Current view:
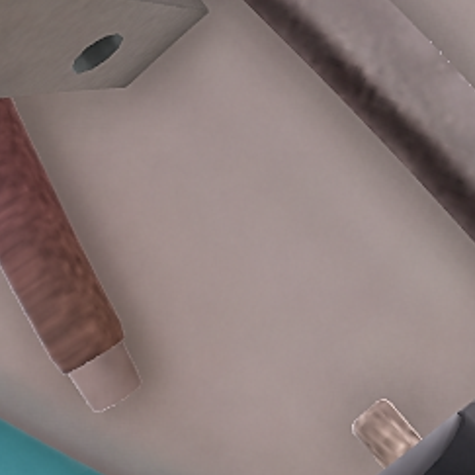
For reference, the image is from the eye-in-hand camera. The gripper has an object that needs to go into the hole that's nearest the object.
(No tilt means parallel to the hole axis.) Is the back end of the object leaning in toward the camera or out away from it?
toward
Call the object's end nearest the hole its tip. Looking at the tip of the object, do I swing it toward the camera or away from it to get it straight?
Toward
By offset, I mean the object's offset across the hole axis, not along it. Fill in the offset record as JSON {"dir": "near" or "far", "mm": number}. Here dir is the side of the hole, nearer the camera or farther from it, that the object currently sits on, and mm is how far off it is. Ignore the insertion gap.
{"dir": "far", "mm": 1.9}
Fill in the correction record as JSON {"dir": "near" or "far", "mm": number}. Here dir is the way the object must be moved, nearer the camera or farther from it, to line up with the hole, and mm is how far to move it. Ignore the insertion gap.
{"dir": "near", "mm": 1.9}
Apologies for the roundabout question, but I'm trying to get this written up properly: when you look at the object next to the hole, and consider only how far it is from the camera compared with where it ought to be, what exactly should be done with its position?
Move it closer to the camera
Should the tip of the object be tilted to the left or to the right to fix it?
The tip should be tilted to the right.
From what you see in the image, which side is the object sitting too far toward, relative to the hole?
The right
